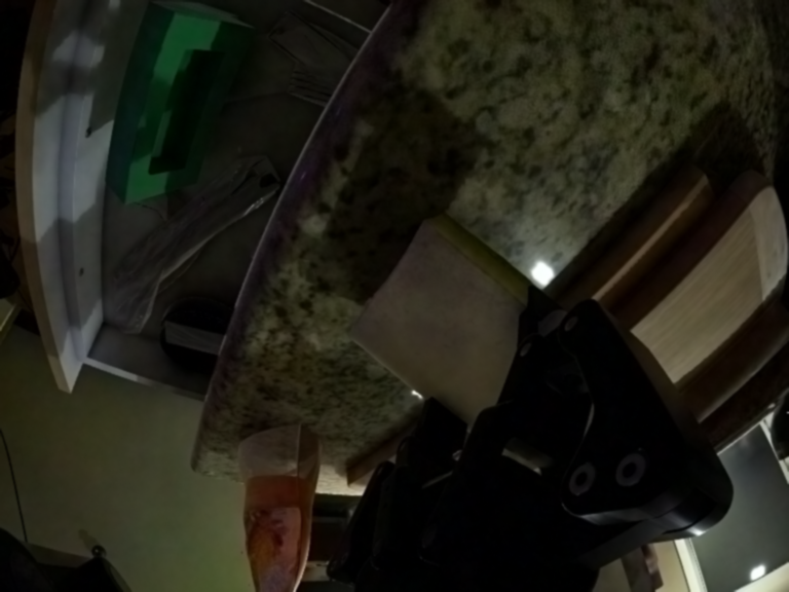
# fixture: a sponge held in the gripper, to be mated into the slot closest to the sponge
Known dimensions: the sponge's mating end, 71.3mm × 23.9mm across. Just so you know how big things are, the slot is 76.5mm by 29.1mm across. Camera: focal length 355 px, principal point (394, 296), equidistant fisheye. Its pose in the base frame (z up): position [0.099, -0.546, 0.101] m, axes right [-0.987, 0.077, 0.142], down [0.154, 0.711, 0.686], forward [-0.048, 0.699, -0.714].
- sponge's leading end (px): (390, 276)
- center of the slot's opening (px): (182, 114)
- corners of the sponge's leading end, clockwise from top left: (422, 220), (442, 208), (368, 314), (345, 336)
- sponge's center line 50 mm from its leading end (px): (479, 349)
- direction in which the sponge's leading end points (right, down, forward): [-0.77, -0.63, 0.09]
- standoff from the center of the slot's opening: 144.1 mm
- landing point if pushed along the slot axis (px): (189, 115)
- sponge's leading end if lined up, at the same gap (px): (387, 278)
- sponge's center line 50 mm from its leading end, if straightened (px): (478, 348)
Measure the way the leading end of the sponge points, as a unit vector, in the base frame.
[0.66, -0.45, -0.61]
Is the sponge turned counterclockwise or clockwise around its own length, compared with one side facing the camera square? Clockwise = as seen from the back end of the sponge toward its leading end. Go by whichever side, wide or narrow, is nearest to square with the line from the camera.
counterclockwise
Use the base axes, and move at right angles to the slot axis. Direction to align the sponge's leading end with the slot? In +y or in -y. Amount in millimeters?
-y, 2.5 mm
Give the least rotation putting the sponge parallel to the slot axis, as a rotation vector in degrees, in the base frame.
[-3, -2, -2]
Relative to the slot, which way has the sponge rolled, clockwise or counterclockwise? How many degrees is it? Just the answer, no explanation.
counterclockwise, 4°
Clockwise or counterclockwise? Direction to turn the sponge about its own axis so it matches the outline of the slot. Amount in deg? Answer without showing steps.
clockwise, 4°
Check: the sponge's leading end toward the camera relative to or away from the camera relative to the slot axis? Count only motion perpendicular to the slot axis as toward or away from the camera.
away
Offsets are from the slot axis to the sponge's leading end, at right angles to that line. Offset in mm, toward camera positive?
-5.0 mm
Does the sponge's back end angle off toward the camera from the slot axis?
yes
